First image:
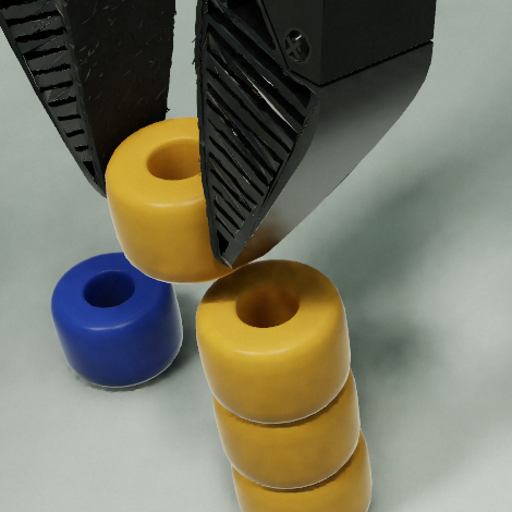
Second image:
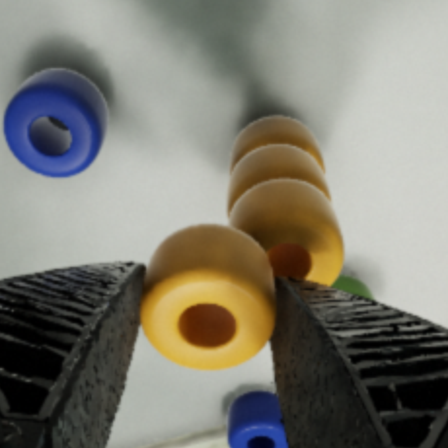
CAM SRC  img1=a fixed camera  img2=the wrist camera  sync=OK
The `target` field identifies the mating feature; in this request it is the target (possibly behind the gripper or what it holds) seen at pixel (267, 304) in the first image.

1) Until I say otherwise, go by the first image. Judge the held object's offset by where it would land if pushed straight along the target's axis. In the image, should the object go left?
No
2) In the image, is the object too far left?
Yes
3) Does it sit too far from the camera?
Yes.
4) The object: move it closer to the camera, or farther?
Closer
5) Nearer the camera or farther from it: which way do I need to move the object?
Nearer the camera.
